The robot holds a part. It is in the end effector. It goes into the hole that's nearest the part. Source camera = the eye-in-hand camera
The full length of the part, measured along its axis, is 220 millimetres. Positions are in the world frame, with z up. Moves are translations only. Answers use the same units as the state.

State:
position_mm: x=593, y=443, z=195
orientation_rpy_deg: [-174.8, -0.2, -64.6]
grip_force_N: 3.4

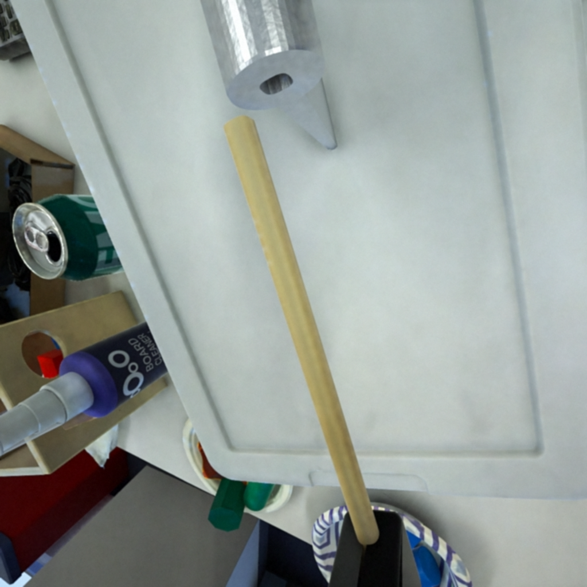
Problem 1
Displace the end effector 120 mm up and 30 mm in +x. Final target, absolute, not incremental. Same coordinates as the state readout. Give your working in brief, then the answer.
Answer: Now at x=593, y=443, z=195
Move by x=30, y=0, z=120
x: 593 + 30 = 623
y: 443 + 0 = 443
z: 195 + 120 = 315
So: x=623, y=443, z=315
